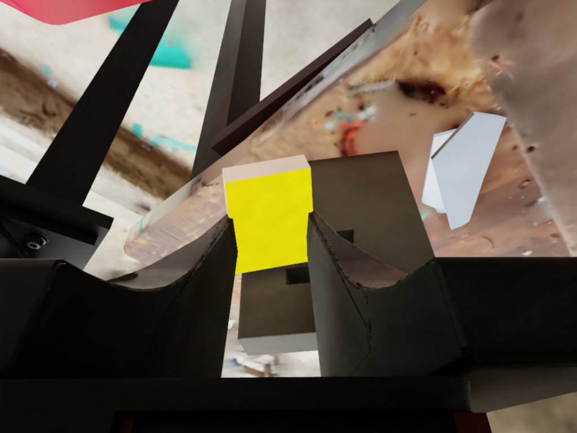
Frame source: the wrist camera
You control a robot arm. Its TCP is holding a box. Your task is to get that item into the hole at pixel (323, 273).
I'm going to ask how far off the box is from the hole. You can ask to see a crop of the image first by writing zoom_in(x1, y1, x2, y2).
zoom_in(130, 80, 440, 390)
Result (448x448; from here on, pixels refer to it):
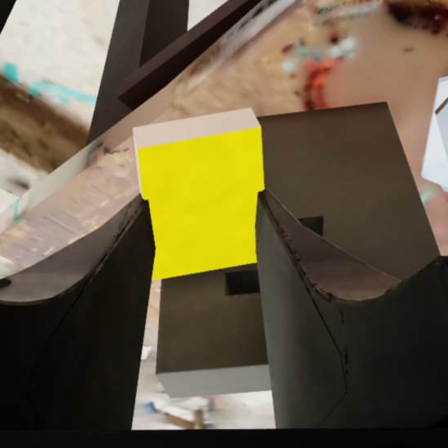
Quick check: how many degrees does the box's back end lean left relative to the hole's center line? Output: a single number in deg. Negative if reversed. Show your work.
Leading end at [208, 259]
50 mm back along its center line: [212, 131]
If it were straight, that would be at [176, 149]
The difference has a component of 37.9 px right
At about 3.98 px/mm, that's 37.9 / 3.98 = 9.5 mm
Its back end leans asin(9.5 / 50) = 11° that way, so its leading end points left
So: -11
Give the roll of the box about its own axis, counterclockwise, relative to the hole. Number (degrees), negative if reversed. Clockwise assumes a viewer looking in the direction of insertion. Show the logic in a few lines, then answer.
Across its leading end, its midline runs from [149, 269] to [263, 250]
Matched to the hole, that would run from [149, 259] to [266, 260]
So it's rolled about 13° counterclockwise
So: 13
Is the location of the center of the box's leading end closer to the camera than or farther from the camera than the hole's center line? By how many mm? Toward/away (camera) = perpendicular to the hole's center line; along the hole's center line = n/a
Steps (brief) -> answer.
Leading end at [208, 259], hole at [279, 279]
Gap along the axis ≈ 21.1 mm
Pushed straight in, it lands at [217, 292]
Its miss has a component of 1.4 px closer to the camera
Scale that way ≈ 2.48 px/mm
Offset = 1.4 / 2.48 = 0.6 mm
So: Closer, 0.6 mm
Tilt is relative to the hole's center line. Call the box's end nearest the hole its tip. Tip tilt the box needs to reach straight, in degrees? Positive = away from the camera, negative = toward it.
+6°
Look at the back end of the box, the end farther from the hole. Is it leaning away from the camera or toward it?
Away
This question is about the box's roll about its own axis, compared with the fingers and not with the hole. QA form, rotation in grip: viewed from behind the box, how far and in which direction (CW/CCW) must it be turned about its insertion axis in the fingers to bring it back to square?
14° CW
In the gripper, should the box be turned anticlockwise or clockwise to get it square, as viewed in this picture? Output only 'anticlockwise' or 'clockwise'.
clockwise
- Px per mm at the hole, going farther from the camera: 2.5
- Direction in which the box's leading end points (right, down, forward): [-0.05, 0.74, 0.67]
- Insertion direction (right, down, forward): [0.13, 0.64, 0.76]
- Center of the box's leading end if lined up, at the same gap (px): [275, 245]
